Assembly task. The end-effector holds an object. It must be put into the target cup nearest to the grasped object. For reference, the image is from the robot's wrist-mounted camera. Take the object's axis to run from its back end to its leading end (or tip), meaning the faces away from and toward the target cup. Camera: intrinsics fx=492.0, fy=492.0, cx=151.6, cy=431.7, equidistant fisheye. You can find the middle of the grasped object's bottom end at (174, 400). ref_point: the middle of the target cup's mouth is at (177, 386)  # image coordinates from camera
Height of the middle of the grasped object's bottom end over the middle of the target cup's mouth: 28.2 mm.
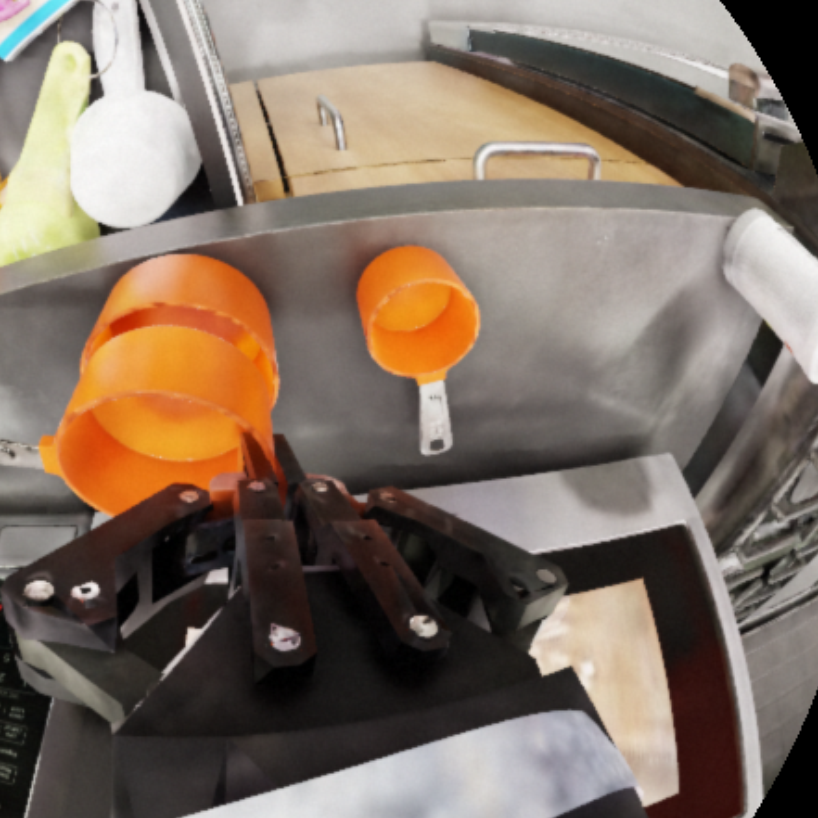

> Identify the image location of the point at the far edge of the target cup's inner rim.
(168, 446)
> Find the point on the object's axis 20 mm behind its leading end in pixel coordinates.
(167, 440)
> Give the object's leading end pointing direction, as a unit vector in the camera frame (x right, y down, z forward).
[0.14, -0.74, 0.66]
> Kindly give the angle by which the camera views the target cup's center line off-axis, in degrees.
43°
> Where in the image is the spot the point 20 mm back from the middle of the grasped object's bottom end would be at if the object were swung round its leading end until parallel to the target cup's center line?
(167, 441)
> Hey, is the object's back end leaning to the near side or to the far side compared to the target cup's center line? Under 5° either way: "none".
none
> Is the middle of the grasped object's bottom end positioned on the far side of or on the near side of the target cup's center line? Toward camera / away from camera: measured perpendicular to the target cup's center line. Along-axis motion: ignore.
Near side
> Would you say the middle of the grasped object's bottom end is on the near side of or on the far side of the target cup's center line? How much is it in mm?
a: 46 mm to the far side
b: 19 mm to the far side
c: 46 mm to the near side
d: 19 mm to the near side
d
